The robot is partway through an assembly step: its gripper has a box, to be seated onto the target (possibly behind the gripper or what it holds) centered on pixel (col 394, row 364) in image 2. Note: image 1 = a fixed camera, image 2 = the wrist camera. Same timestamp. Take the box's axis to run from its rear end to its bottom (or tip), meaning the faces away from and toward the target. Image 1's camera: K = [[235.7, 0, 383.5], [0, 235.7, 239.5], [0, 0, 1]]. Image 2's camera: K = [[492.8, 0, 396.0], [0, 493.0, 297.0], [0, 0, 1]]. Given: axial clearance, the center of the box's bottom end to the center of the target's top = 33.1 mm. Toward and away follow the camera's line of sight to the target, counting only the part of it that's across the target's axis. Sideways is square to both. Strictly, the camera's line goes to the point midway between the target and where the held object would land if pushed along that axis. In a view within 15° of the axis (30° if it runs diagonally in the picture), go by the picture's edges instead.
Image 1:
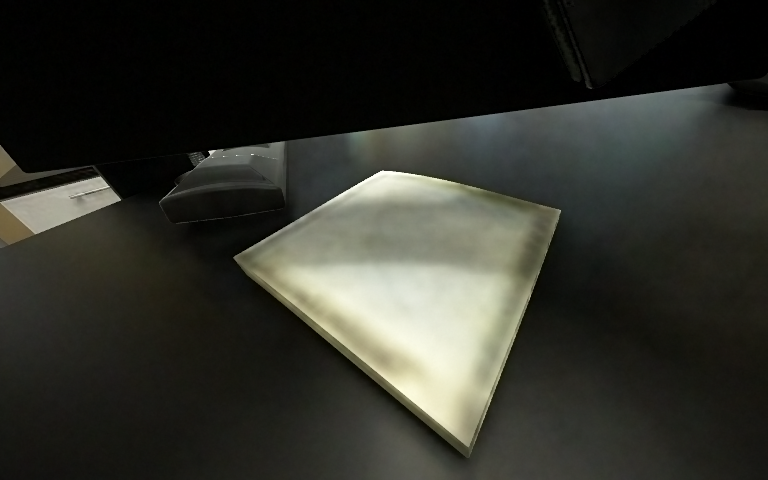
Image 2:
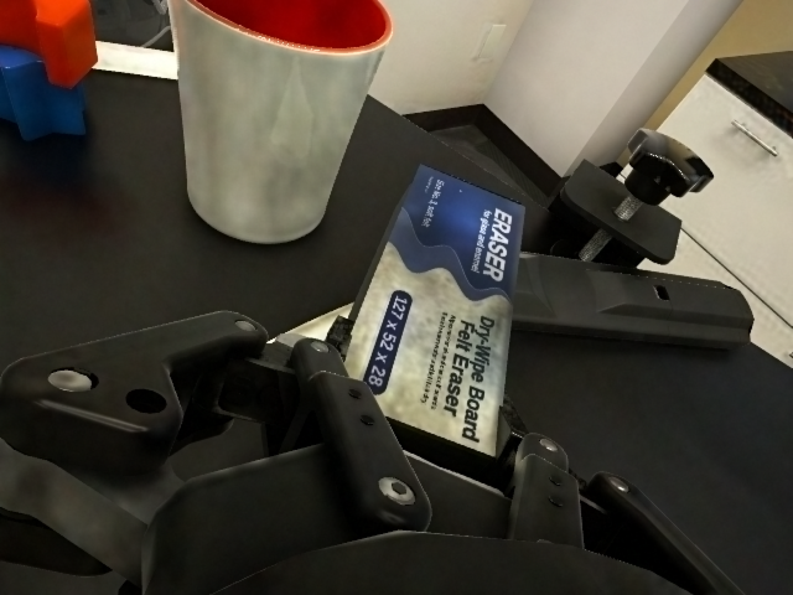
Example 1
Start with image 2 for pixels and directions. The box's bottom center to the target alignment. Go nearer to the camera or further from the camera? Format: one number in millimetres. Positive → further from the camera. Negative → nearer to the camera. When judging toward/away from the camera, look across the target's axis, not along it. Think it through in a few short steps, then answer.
Image 2: bottom at (419, 321), target at (394, 364)
Image 1: bottom at (349, 110), target at (371, 218)
Let g be the gap along the axis, d the offset away from image 2's camera, and s the offset to the right in image 2
s ≈ -0.1 mm
In image 2 it looks 19.8 mm out along the axis: 0.59 g + 0.81 d = 19.8
In image 1 it looks 28.7 mm out along the axis: 0.87 g + 0.18 d + 0.47 s = 28.7
Solving: g = 33.0 mm, d = 0.4 mm
Answer: -0.4
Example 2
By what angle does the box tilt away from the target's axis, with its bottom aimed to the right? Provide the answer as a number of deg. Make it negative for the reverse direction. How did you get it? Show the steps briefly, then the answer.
Bottom at (419, 321)
20 mm back along its center line: (436, 290)
If it were straight, that would be at (437, 291)
The difference has a component of 1.0 px to the left
At about 2.67 px/mm, that's 1.0 / 2.67 = 0.4 mm
Its rear end leans asin(0.4 / 20) = 1° that way, so its bottom points to the right
Answer: +1
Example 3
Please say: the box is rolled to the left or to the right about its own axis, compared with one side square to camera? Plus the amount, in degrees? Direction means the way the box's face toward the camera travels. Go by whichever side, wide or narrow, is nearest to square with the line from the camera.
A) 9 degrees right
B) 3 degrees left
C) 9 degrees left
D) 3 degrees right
A
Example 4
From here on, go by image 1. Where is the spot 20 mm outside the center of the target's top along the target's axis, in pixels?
(360, 160)
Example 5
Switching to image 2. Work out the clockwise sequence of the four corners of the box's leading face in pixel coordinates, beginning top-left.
(395, 206), (496, 248), (454, 499), (295, 438)
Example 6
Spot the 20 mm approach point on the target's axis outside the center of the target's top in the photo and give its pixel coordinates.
(408, 340)
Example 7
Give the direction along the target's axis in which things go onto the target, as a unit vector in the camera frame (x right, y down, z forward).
[-0.30, 0.61, 0.73]
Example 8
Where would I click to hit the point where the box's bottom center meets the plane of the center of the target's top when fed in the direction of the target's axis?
(394, 363)
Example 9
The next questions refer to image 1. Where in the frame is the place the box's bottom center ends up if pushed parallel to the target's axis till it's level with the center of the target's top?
(370, 218)
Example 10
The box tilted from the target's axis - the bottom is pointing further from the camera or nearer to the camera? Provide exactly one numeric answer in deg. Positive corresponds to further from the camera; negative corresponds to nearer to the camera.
+1
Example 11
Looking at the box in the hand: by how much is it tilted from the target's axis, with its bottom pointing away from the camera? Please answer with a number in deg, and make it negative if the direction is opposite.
+1
